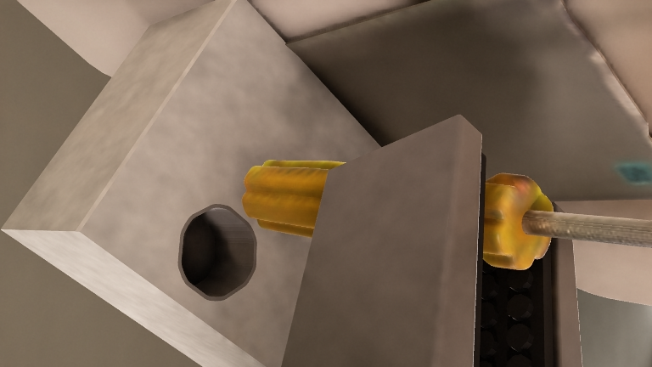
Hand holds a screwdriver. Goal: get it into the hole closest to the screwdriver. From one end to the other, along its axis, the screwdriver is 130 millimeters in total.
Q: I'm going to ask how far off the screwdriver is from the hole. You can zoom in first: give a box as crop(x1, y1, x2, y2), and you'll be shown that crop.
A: crop(80, 30, 380, 330)
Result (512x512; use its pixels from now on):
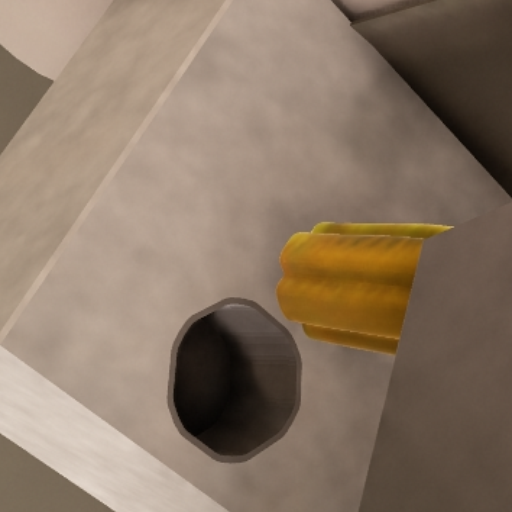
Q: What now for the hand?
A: Tilt the screwdriver's back end 4.8° toward the top of the picture and 4.5° away from the viewer, pivoting on its leading end. Shift the screwdriver 11.0 mm toward the bottom of the picture and 3.4 mm away from the viewer. Then push it straight in.
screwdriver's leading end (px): (316, 278)
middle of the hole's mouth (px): (238, 377)
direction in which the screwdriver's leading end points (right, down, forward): [-0.61, -0.04, 0.79]
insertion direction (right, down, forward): [-0.67, 0.04, 0.74]
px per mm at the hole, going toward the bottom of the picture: 8.5
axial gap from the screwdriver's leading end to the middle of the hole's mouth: 19.3 mm
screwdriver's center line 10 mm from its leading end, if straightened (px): (378, 276)
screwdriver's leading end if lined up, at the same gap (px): (340, 383)
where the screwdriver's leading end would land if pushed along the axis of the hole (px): (215, 283)
